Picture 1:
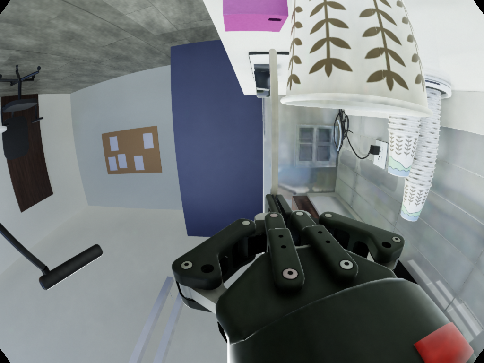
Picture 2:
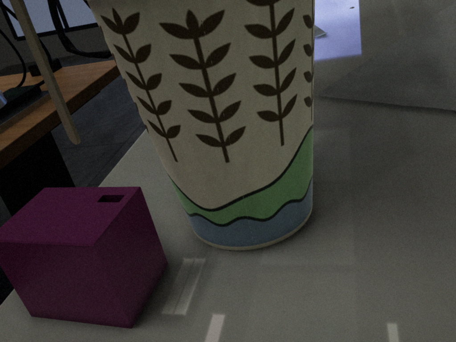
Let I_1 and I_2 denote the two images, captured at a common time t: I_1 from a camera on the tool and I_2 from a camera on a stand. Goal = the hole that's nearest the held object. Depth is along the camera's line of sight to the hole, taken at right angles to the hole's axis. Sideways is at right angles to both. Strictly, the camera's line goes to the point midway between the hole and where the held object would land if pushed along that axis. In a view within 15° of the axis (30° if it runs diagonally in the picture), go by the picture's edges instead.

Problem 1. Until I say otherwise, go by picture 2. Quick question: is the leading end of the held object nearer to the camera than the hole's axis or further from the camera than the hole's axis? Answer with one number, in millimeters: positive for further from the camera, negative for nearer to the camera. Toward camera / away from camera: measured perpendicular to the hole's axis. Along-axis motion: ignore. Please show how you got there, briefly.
Picture 2: leading end at [76, 143], hole at [110, 198]
Picture 1: leading end at [272, 48], hole at [275, 19]
Let g be the gap along the axis, d the offset away from picture 2's camera, and s the offset to the right in picture 2
s ≈ -3.7 mm
In picture 2 it looks 22.5 mm out along the axis: 0.88 g + 0.47 d + 0.01 s = 22.5
In picture 1 it looks 23.7 mm out along the axis: 0.89 g - 0.39 d - 0.22 s = 23.7
Solving: g = 25.7 mm, d = -0.1 mm
Answer: -0.1
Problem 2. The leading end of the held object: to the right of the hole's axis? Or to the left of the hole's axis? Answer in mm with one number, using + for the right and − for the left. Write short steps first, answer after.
Leading end at [76, 143], hole at [110, 198]
Gap along the axis ≈ 25.5 mm
Pushed straight in, it lands at [101, 202]
Its miss has a component of 10.1 px to the left
Scale that way ≈ 2.71 px/mm
Offset = 10.1 / 2.71 = 3.7 mm
Answer: -3.7
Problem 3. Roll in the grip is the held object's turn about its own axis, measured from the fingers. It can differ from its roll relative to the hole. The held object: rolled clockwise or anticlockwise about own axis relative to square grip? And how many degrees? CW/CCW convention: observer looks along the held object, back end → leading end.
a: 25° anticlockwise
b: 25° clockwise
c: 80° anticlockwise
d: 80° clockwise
b
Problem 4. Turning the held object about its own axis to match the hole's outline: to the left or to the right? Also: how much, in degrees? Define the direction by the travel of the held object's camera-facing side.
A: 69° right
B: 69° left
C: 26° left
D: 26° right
D
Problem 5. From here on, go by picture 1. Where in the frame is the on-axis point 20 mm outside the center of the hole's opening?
[276, 41]
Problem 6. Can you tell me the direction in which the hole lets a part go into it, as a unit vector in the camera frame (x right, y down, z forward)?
[-0.03, -0.95, -0.32]
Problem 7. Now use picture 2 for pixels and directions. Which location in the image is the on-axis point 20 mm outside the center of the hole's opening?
[92, 153]
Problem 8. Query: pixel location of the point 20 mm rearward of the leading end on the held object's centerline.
[54, 90]
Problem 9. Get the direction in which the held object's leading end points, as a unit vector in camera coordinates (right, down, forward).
[0.20, 0.85, 0.49]
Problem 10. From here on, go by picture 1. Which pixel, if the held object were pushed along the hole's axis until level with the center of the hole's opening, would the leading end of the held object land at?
[271, 20]
